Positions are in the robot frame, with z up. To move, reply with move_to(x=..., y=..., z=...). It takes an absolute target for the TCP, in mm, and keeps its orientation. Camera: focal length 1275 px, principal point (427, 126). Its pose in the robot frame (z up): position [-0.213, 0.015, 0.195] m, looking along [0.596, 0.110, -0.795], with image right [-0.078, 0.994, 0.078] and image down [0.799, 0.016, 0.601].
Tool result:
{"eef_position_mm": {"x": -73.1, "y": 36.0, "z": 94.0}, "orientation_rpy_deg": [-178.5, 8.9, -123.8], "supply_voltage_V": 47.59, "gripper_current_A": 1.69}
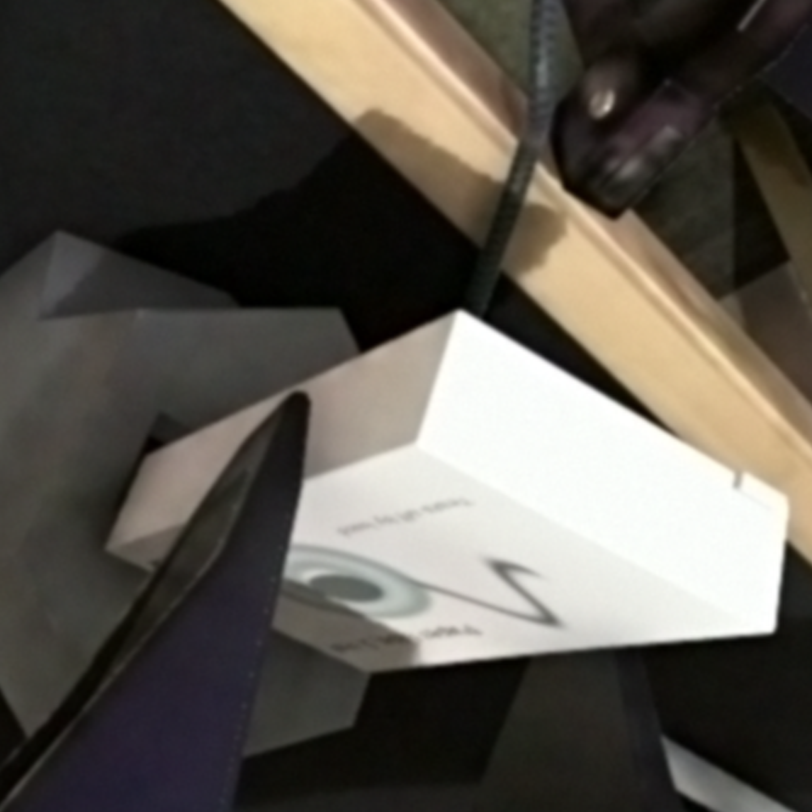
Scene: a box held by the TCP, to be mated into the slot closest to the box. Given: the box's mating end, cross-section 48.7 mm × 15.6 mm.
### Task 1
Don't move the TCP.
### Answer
move_to(x=-73.1, y=36.0, z=94.0)
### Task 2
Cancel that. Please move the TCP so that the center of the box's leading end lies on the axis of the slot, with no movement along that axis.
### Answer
move_to(x=-75.1, y=39.1, z=88.1)
